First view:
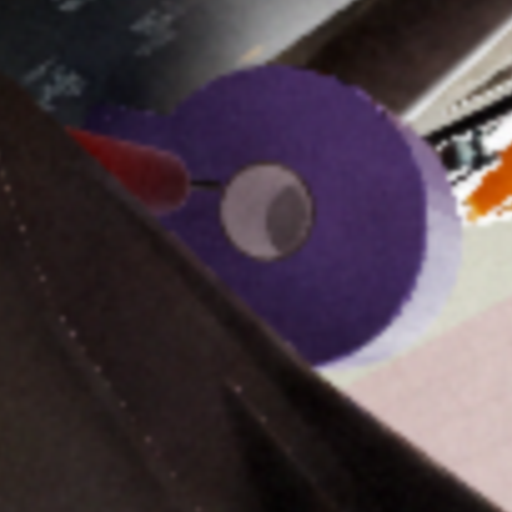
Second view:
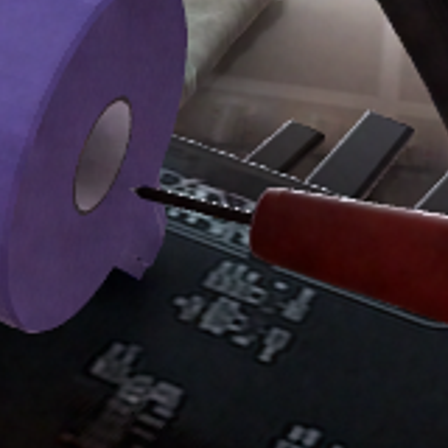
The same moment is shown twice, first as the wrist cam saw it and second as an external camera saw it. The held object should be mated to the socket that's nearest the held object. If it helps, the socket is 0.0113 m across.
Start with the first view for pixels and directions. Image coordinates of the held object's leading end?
[221, 185]
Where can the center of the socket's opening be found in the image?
[265, 210]
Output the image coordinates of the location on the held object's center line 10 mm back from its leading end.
[180, 183]
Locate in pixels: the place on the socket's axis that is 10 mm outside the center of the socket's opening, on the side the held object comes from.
[233, 201]
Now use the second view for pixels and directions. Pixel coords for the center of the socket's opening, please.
[103, 155]
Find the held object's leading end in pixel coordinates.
[129, 188]
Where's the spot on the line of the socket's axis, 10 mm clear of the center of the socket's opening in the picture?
[196, 190]
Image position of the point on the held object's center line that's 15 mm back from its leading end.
[276, 225]
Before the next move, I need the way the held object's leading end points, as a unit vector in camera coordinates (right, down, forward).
[-0.90, -0.22, 0.37]
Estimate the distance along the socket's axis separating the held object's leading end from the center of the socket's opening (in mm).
1.9
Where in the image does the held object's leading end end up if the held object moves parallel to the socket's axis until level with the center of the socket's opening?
[112, 182]
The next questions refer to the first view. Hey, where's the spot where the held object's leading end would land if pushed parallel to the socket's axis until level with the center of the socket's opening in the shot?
[227, 187]
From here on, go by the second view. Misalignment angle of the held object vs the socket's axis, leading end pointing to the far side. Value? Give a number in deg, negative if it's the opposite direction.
-4.0
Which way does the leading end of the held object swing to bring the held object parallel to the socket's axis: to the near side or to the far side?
Far side
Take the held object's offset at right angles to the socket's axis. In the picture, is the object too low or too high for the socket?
It's too low in the picture.
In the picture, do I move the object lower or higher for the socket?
Move it higher in the picture.
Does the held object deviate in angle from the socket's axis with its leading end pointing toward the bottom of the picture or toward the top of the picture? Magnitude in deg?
6.4° down
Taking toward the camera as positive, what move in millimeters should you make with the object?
5.3 mm
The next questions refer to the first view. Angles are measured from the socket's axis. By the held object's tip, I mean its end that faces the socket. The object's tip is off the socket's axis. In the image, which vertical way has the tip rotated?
Up
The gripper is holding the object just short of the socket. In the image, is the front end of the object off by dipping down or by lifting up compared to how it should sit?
up
